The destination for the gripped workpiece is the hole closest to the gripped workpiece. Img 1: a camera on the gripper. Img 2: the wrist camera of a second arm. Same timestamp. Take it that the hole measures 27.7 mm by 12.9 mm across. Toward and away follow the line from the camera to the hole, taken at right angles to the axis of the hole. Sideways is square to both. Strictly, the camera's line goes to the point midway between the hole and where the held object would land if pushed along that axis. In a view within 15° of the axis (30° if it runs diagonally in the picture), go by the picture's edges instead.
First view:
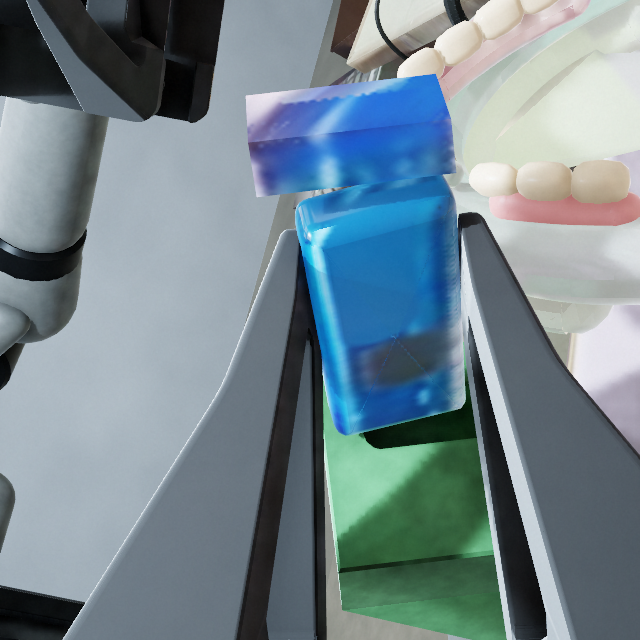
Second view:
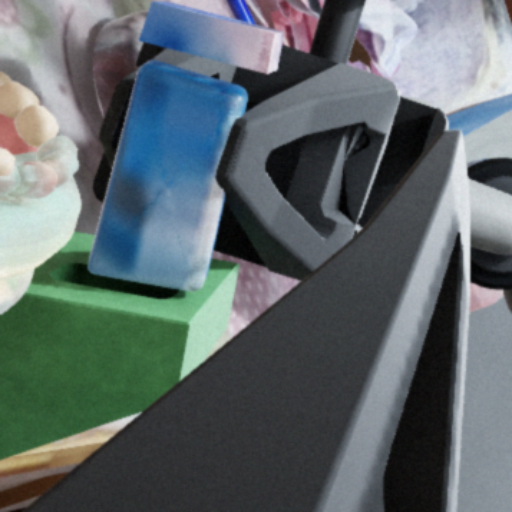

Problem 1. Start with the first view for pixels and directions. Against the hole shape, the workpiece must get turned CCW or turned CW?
CW

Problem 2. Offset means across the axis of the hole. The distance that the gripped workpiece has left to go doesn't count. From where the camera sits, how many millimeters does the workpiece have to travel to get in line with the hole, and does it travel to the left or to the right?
7 mm, to the right

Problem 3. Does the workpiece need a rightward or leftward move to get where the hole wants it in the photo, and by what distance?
Rightward, 7 mm

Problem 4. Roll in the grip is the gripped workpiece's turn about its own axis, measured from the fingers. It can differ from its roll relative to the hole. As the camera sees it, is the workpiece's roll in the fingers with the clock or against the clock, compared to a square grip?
against the clock
